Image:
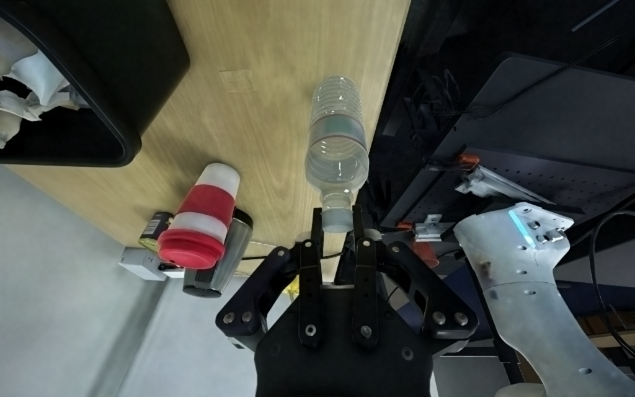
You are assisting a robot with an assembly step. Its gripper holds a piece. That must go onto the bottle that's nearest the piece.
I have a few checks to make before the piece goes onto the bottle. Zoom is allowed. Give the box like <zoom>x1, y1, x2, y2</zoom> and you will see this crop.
<zoom>260, 170, 360, 270</zoom>
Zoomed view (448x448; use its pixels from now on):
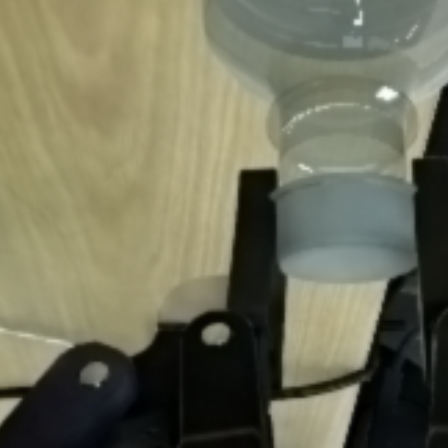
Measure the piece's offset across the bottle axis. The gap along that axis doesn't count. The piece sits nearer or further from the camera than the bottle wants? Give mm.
Nearer, 3 mm.
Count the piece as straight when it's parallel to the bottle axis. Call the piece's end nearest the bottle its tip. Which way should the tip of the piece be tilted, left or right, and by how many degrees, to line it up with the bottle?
Right, 2.1 degrees
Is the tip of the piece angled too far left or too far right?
Too far left
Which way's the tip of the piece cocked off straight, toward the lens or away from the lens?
Toward
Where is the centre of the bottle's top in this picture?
[342, 143]
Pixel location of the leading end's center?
[344, 201]
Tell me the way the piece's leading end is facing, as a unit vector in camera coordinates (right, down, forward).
[0.00, -0.91, 0.42]
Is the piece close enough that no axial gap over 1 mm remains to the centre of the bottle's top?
No
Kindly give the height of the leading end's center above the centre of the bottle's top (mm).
16
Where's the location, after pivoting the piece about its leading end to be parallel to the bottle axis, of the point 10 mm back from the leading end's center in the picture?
[345, 247]
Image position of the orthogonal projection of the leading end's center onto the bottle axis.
[342, 210]
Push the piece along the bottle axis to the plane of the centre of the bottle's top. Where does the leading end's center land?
[344, 134]
